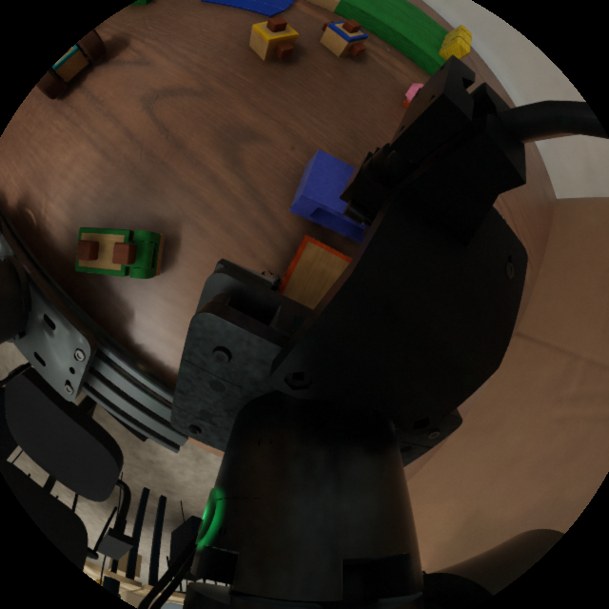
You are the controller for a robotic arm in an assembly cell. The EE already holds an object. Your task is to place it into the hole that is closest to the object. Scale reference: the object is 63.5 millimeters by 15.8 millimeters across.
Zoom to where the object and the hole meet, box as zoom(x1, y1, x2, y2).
zoom(270, 150, 440, 320)
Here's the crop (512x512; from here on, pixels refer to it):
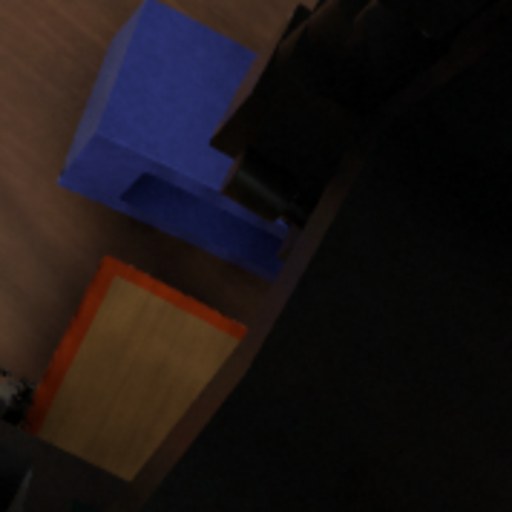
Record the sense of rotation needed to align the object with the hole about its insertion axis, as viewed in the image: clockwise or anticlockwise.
clockwise
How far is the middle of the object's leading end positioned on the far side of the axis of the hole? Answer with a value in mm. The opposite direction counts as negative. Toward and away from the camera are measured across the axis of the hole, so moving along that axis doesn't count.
+2
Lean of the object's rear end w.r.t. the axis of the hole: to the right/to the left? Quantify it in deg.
9 deg left
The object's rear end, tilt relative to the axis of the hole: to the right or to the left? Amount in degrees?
9 deg left
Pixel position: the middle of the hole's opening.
[247, 241]
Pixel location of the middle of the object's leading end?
[219, 324]
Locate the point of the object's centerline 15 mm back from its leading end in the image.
[195, 379]
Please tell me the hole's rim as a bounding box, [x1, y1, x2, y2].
[116, 171, 369, 301]
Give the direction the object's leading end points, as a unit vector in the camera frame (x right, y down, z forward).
[0.42, -0.90, 0.11]
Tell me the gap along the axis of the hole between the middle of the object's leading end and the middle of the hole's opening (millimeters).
22
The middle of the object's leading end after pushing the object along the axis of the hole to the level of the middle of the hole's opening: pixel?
[240, 243]
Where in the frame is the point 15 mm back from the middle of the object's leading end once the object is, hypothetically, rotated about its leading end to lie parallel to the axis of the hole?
[204, 382]
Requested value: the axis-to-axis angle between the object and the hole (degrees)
9
